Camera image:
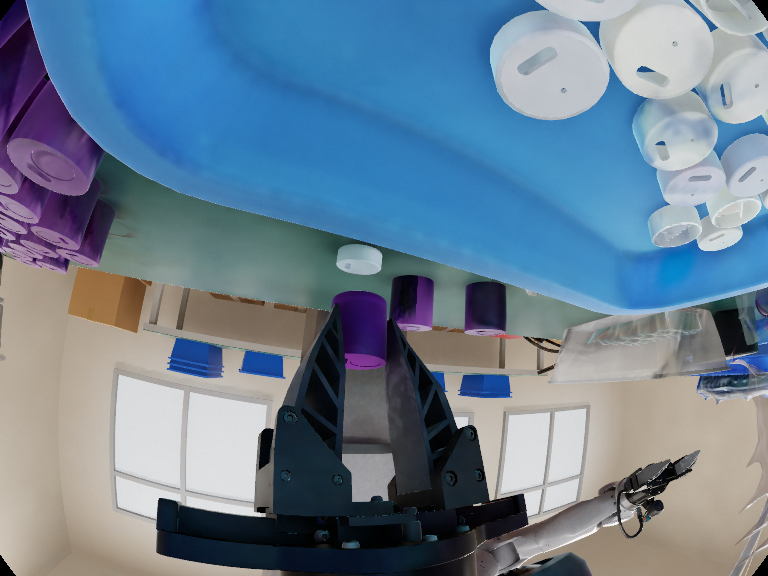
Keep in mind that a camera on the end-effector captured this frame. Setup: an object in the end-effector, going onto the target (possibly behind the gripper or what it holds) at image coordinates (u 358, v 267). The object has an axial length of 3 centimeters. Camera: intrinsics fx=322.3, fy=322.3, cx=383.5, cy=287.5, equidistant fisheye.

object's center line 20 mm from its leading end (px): (357, 341)
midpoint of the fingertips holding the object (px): (357, 318)
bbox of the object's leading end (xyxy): [332, 290, 387, 314]
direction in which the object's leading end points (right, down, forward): [0.02, -0.88, 0.48]
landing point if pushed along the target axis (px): (363, 268)
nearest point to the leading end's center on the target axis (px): (354, 302)
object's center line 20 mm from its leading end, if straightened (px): (355, 343)

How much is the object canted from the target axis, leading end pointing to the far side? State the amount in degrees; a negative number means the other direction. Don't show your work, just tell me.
13

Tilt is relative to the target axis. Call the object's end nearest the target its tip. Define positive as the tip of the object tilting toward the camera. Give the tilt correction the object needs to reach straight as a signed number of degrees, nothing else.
13

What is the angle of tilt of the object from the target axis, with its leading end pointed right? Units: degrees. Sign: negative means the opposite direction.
-2

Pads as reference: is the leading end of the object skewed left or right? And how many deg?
left, 1 degree
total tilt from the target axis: 13 degrees
